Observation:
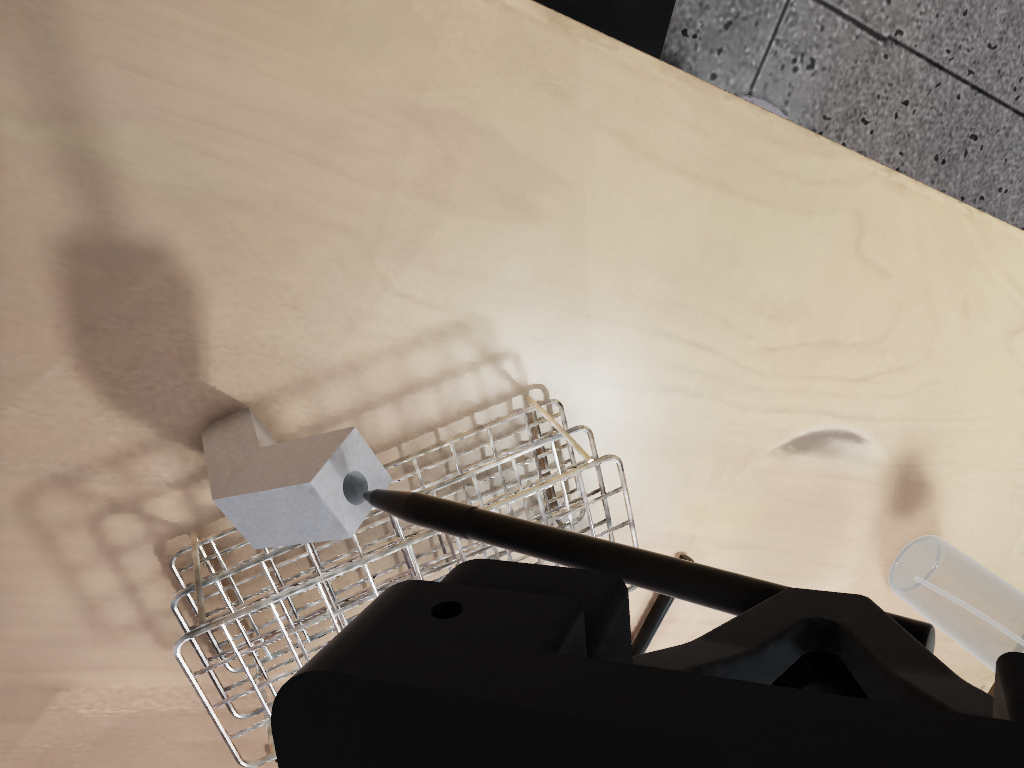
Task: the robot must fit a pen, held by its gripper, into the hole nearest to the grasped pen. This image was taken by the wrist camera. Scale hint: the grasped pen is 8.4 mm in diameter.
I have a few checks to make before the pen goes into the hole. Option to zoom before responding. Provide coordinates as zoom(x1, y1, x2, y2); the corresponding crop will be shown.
zoom(300, 440, 450, 590)
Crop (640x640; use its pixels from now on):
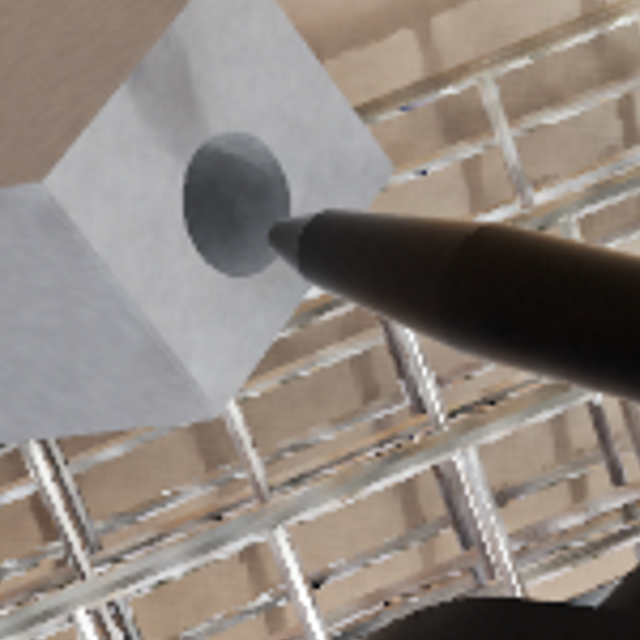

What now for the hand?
Swing the pen's back end 15.9° up in the image and 4.8° farther from the camera, pivoting on its leading end. Shift the pen 2 mm up in the image and 1 mm farther from the camera. Then push it straight in.

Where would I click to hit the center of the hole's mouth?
(237, 203)

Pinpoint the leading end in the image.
(277, 234)

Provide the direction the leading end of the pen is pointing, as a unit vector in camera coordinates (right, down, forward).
[-0.76, -0.09, 0.64]

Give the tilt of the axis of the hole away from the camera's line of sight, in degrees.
43.2°

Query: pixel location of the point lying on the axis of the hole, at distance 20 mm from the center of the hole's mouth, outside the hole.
(459, 166)

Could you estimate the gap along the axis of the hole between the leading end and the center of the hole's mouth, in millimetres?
4 mm

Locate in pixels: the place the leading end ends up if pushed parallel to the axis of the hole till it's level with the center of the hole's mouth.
(232, 241)

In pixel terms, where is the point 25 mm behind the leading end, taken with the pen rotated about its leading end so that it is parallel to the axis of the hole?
(564, 189)
